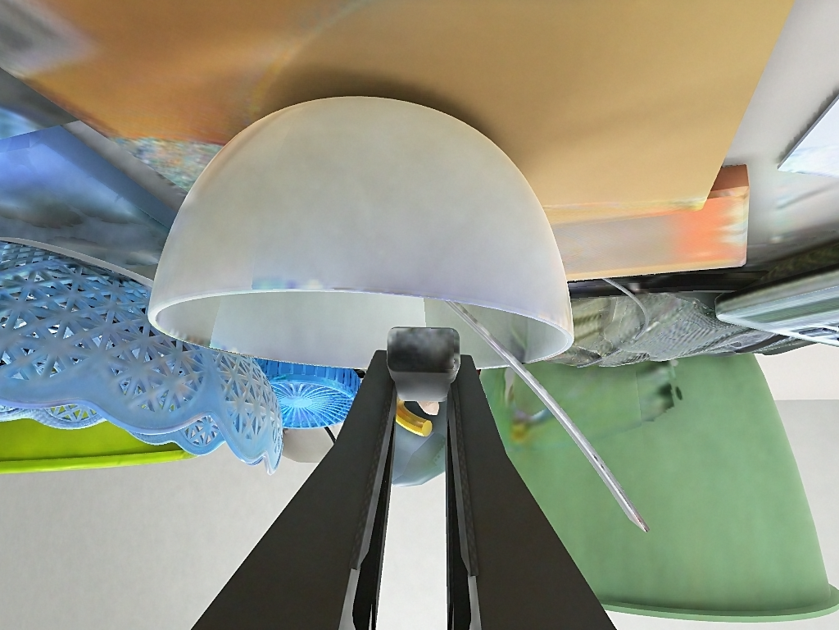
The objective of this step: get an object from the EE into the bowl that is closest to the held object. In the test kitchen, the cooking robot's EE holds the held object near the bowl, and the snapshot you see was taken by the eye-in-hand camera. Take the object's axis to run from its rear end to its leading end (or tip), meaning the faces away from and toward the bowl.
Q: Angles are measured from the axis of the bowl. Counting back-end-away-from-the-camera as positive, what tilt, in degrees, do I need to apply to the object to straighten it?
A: 2 degrees
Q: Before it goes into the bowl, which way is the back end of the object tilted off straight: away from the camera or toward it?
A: The back end is tilted 2° toward the camera.
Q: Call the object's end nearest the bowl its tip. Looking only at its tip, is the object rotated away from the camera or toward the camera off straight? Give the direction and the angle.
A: Away from the camera, 2°
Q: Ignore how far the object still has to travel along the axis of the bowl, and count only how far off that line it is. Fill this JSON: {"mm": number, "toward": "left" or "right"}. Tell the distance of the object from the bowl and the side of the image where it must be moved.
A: {"mm": 13.4, "toward": "left"}
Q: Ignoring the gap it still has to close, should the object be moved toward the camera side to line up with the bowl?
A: No
